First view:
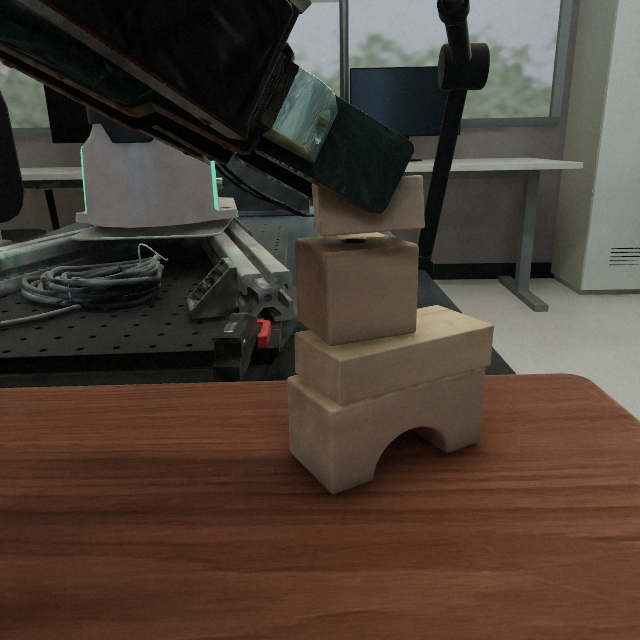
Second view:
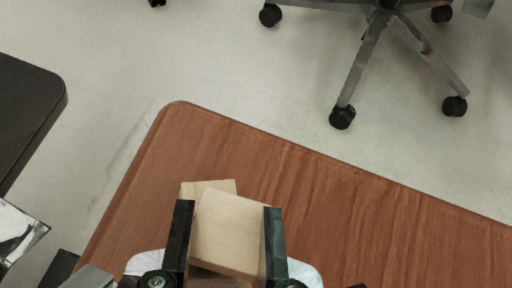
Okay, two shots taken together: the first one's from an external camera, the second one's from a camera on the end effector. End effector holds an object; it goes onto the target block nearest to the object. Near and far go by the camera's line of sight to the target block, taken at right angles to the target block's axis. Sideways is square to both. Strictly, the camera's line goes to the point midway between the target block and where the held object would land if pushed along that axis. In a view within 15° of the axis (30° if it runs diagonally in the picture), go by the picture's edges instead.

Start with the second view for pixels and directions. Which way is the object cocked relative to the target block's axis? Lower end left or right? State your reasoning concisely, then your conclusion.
Lower end at (227, 238)
10 mm back along its center line: (229, 232)
If it were straight, that would be at (231, 231)
The difference has a component of 1.9 px left
At about 2.49 px/mm, that's 1.9 / 2.49 = 0.8 mm
Its upper end leans asin(0.8 / 10) = 5° that way, so its lower end points right
Answer: Right
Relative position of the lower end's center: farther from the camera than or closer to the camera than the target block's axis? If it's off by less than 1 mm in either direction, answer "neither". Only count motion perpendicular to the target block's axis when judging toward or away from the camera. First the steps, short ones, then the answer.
The second view: lower end at (227, 238), target block at (207, 241)
The first view: lower end at (365, 229), target block at (354, 240)
Let g be the gap along the axis, d the offset away from the second view's camera, and s the offset to the right in the second view
s ≈ 7.4 mm
In the second view it looks 4.1 mm out along the axis: 0.3 g + 0.95 d - 0.06 s = 4.1
In the first view it looks 3.4 mm out along the axis: 0.99 g - 0.17 s = 3.4
Solving: g = 4.7 mm, d = 3.3 mm
Answer: Farther
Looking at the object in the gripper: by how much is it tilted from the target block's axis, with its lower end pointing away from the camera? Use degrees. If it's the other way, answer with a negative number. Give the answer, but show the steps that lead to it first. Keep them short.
If it were straight, the object would be seen about 19° from end-on
It's seen about 16° from end-on
Its upper end leans 19 - 16 = 3° closer to the camera, so its lower end points farther from the camera
Answer: 3
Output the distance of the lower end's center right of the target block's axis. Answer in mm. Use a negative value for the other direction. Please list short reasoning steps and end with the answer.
Lower end at (227, 238), target block at (207, 241)
Gap along the axis ≈ 4.7 mm
Pushed straight on, it lands at (226, 241)
Its miss has a component of 17.3 px right
Scale that way ≈ 2.33 px/mm
Offset = 17.3 / 2.33 = 7.4 mm
Answer: 7.4
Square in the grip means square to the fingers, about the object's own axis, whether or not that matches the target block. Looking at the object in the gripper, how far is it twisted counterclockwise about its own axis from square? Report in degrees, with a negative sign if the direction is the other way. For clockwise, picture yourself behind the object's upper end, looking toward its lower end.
-12
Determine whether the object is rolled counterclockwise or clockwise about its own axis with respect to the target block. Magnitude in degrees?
17 degrees clockwise
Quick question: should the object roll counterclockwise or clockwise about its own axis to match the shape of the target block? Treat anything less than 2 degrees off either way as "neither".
Counterclockwise
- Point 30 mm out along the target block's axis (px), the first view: (354, 141)
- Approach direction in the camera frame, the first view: [0.02, 0.95, 0.31]
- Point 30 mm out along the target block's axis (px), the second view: (216, 218)
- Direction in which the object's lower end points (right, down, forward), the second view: [-0.11, 0.46, 0.88]
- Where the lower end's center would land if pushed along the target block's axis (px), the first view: (365, 244)
